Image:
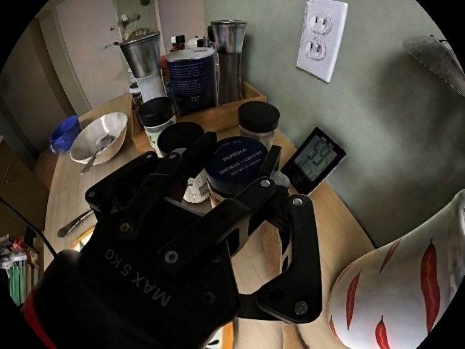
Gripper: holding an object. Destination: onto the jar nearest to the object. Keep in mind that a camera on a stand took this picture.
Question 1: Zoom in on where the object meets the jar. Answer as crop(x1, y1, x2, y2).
crop(180, 100, 300, 220)
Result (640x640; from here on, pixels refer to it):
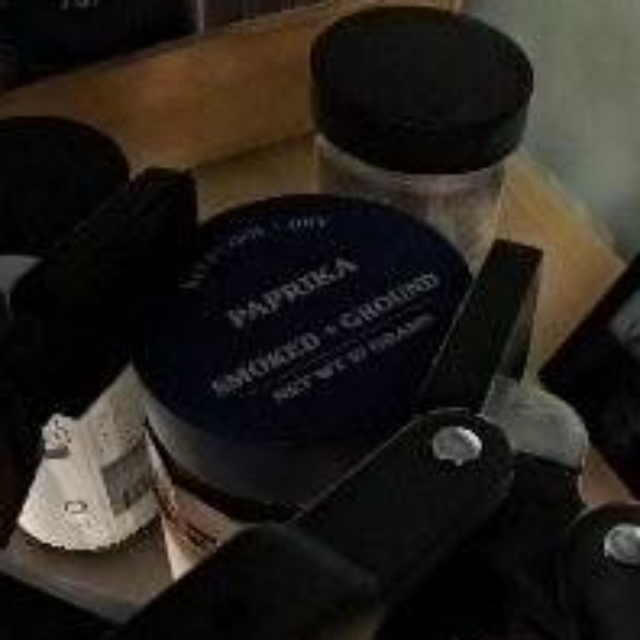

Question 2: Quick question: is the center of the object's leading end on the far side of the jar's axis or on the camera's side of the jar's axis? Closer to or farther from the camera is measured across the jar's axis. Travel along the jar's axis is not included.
Far side

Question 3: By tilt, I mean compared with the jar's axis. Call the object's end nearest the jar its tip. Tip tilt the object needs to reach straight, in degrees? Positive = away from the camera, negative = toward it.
+3°

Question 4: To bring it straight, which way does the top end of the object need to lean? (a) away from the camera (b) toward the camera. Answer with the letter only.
b

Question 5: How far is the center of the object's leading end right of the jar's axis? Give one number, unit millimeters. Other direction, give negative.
2.9

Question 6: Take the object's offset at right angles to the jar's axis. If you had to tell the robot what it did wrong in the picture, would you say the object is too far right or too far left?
I'd say it's too far right.

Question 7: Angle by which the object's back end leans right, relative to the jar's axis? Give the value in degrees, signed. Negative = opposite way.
-5

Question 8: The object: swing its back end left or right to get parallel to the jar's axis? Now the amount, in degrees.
Right, 5°

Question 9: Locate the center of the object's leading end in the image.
(308, 364)

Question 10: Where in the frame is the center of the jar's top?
(288, 401)

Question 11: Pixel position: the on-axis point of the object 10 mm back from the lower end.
(303, 317)

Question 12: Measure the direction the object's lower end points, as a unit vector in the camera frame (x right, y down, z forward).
[0.09, 0.63, 0.77]

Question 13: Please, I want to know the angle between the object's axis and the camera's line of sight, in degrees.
41°

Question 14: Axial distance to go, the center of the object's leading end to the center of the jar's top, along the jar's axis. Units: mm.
5.8 mm

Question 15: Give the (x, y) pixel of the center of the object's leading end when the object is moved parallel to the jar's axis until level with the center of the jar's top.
(307, 387)

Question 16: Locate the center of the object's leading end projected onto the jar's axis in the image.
(288, 378)
